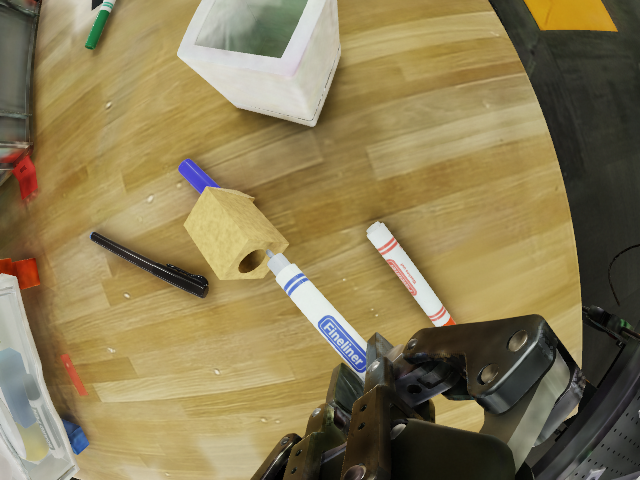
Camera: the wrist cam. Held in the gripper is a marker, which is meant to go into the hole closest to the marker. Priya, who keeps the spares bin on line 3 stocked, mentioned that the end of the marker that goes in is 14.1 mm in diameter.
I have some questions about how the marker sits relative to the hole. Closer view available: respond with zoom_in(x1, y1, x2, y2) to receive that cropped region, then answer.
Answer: zoom_in(190, 220, 340, 370)
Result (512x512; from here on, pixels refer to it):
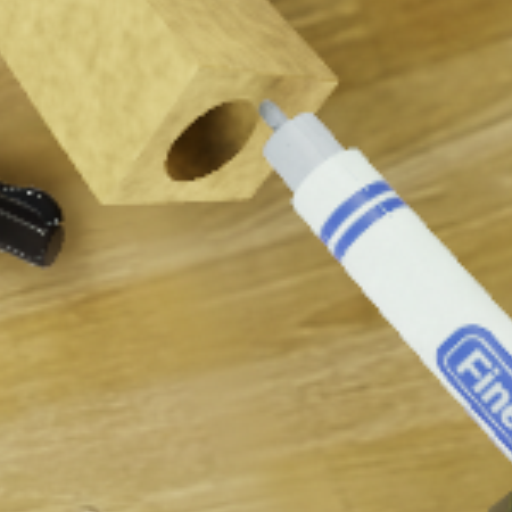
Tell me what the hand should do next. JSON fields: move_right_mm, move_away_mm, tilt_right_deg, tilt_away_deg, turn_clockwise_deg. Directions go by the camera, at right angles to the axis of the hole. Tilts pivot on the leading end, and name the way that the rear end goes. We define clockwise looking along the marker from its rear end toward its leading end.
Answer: {"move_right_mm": -10.7, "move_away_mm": 1.0, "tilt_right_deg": 0, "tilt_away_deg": -4, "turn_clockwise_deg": 0}
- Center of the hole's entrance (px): (212, 141)
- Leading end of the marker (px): (262, 102)
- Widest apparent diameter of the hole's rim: 112 px
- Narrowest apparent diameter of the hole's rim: 54 px
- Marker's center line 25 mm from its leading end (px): (353, 210)
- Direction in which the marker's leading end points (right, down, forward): [-0.65, -0.68, 0.33]
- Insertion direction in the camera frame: [-0.65, -0.65, 0.39]
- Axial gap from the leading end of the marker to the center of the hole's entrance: 1 mm
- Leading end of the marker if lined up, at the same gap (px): (215, 145)
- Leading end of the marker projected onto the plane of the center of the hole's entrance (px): (258, 99)
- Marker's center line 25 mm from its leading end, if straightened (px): (352, 207)
